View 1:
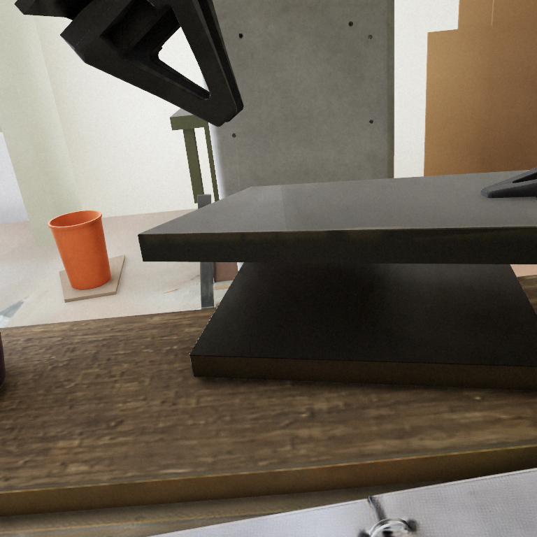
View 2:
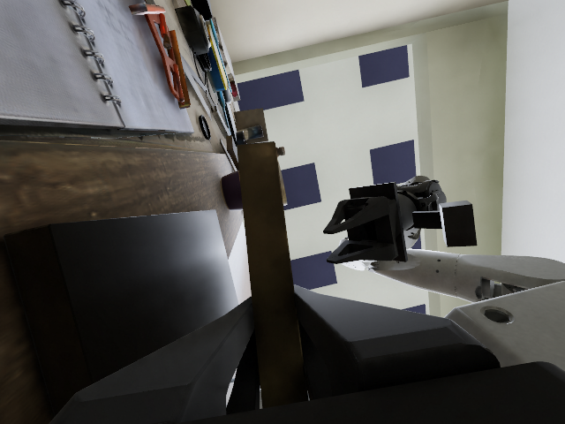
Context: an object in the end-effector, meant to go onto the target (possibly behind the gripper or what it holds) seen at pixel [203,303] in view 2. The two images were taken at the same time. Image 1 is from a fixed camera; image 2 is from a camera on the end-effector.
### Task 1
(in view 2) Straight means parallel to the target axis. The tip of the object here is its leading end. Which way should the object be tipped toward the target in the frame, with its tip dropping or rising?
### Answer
dropping
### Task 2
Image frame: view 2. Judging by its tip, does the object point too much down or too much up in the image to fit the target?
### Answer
up
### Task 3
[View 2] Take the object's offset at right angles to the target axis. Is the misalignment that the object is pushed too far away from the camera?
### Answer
Yes
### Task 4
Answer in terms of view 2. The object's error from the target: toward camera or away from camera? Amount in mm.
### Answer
Away from camera, 10.1 mm.
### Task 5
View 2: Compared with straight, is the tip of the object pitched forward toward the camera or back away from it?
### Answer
The tip is pitched forward toward the camera.
